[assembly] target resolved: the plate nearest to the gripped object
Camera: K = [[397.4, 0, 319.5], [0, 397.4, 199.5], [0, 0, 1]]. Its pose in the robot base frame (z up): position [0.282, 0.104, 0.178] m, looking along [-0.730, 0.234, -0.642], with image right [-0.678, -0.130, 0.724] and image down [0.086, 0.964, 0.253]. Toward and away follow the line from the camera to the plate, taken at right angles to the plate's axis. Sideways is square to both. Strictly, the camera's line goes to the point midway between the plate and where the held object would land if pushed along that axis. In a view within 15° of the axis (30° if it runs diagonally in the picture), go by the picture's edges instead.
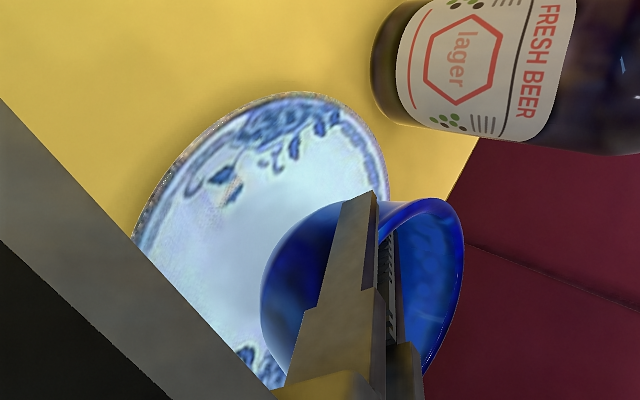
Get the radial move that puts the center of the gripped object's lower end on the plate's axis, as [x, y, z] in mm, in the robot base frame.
[1.4, 0.5, 0.0]
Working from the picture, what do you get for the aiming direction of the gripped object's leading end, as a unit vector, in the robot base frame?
[-0.01, -0.01, -1.00]
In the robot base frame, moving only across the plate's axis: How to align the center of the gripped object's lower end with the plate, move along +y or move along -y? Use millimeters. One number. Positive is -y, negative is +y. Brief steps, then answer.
Move down in the image ≈ 1.2 mm, along [0.51, 0.86, 0.00]
Move farther from the camera ≈ -0.9 mm, along [-0.86, 0.51, 0.00]
y: 1.2 × 0.86 + -0.9 × 0.51 = 0.6 mm
=> -0.6
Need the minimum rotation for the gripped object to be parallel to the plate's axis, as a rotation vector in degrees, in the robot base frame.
[0, -1, 0]
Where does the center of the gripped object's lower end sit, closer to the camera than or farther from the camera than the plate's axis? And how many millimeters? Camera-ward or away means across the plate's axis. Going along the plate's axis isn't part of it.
farther, 0.9 mm
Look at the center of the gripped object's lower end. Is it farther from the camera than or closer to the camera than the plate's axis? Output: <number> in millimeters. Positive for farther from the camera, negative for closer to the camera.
0.9
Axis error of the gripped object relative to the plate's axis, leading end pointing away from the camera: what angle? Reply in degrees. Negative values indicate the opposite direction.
1
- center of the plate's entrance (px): [294, 265]
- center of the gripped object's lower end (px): [309, 271]
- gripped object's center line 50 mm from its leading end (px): [396, 317]
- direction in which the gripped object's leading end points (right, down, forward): [-0.71, -0.26, 0.65]
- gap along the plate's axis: 9.5 mm
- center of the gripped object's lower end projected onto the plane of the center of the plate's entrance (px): [296, 263]
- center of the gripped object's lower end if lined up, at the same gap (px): [307, 272]
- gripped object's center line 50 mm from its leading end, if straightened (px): [397, 316]
